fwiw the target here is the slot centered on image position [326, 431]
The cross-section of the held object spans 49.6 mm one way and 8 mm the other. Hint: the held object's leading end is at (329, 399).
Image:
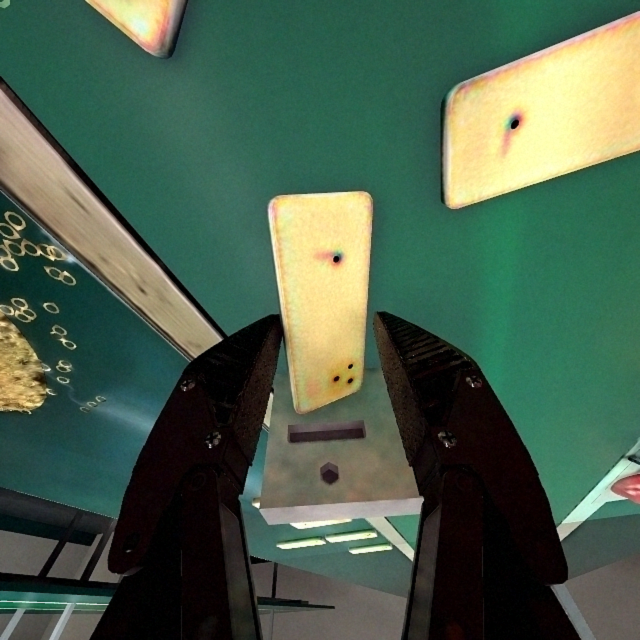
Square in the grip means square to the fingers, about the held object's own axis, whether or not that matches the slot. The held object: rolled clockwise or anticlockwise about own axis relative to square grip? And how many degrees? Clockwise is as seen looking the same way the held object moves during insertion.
Anticlockwise, 28°

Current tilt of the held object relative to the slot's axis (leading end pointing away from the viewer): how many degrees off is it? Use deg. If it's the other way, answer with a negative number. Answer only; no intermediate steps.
-9

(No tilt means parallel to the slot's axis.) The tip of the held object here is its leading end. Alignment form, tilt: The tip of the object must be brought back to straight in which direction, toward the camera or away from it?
The tip must be brought back 9° away from the camera.

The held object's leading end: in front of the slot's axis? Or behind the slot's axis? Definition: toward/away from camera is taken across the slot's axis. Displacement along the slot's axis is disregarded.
Behind

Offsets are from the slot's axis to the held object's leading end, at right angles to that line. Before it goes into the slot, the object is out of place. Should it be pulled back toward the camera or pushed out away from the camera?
Pulled back

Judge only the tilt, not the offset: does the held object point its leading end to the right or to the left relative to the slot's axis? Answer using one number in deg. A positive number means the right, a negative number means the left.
0

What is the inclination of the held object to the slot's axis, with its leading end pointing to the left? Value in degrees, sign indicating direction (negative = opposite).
0

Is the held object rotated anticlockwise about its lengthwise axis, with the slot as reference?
Yes

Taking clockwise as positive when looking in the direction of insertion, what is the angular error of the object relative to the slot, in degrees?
-24°
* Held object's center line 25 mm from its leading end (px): (328, 370)
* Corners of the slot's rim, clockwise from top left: (288, 425), (363, 420), (367, 438), (287, 443)
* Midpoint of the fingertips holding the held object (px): (327, 314)
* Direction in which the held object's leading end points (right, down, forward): [0.04, 0.88, 0.48]
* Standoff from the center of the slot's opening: 23.6 mm
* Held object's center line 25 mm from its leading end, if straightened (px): (328, 374)
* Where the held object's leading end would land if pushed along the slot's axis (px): (329, 417)
